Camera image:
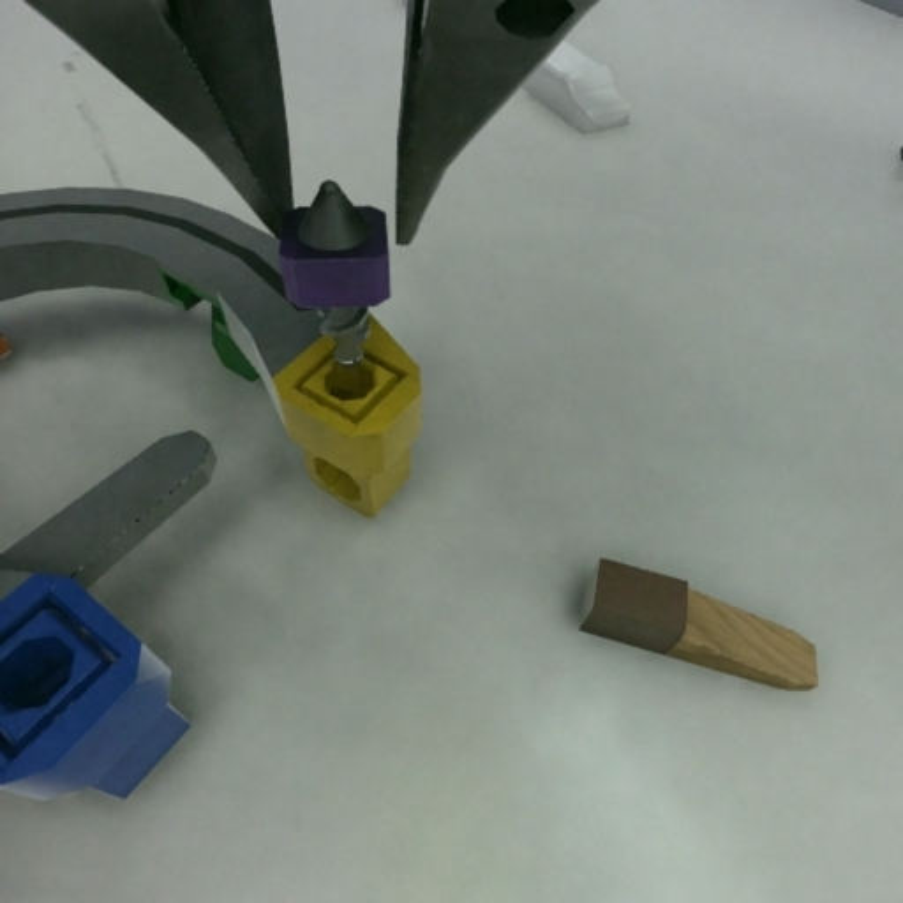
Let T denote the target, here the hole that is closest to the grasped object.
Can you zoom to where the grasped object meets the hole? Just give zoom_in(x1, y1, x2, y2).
zoom_in(240, 230, 460, 450)
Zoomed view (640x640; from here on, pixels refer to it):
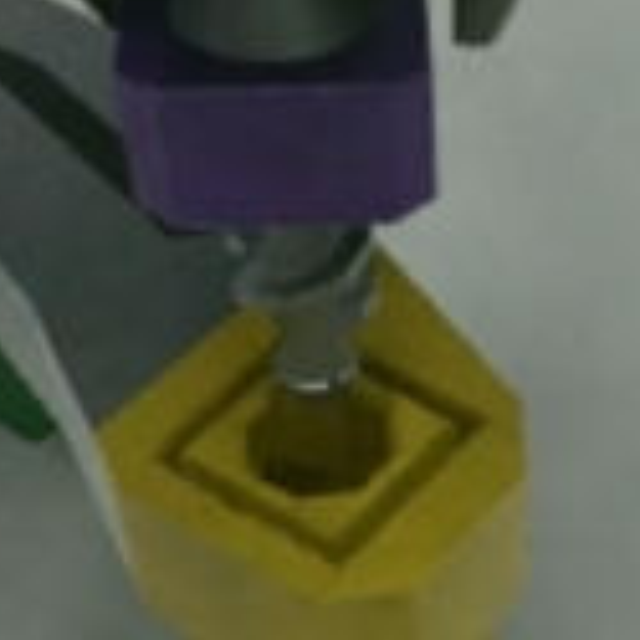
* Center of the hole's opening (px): (317,435)
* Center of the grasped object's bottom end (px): (317,387)
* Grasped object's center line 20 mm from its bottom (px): (294,181)
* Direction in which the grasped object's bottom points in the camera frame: [-0.04, 0.66, 0.75]
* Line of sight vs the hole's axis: 44 degrees
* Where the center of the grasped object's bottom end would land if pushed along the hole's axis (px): (318,397)
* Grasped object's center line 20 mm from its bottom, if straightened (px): (297,194)
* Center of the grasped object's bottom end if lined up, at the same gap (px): (316,425)
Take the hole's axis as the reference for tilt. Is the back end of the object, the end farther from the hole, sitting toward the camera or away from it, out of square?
Away from it
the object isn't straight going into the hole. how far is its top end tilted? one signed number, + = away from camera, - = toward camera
+5°
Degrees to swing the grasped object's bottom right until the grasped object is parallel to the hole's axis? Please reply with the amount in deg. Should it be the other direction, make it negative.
0
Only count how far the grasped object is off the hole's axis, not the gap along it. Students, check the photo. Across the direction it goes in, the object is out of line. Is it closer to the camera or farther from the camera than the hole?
Farther
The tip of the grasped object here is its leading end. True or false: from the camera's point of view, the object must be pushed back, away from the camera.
False
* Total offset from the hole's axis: 4.4 mm
